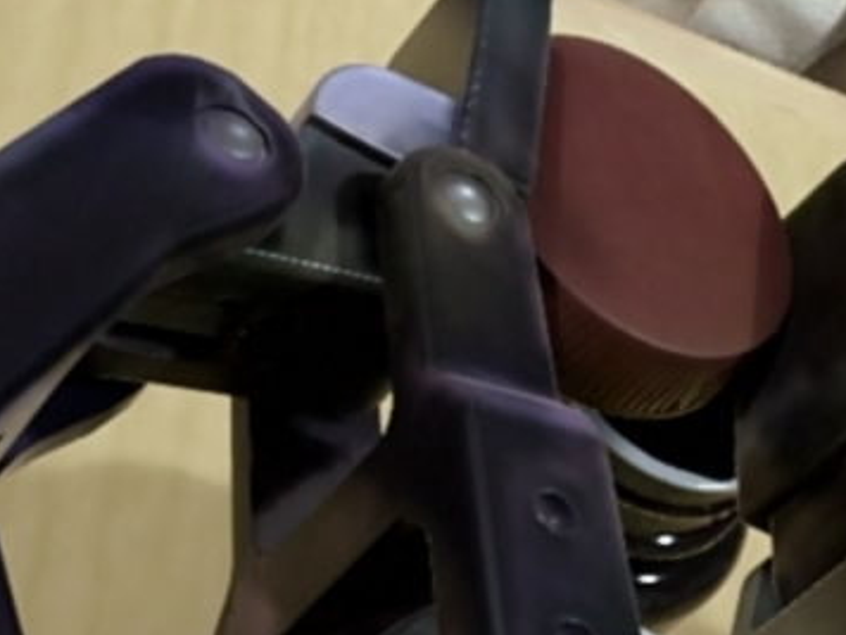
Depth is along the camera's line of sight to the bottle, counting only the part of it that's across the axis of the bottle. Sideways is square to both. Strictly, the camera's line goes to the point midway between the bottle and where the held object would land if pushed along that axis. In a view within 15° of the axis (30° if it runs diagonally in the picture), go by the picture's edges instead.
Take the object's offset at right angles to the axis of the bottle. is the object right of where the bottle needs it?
no
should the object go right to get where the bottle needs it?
yes
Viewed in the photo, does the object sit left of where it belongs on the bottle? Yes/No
Yes
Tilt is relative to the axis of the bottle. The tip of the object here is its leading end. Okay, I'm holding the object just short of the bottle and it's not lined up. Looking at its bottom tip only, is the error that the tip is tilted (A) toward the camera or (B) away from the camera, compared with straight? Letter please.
A
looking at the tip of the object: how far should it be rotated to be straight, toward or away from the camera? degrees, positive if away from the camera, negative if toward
+4°
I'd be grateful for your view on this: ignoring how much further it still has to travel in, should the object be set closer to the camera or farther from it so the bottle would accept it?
farther
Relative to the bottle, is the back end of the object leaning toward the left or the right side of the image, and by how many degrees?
Toward the right side, 7 degrees
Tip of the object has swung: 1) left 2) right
1
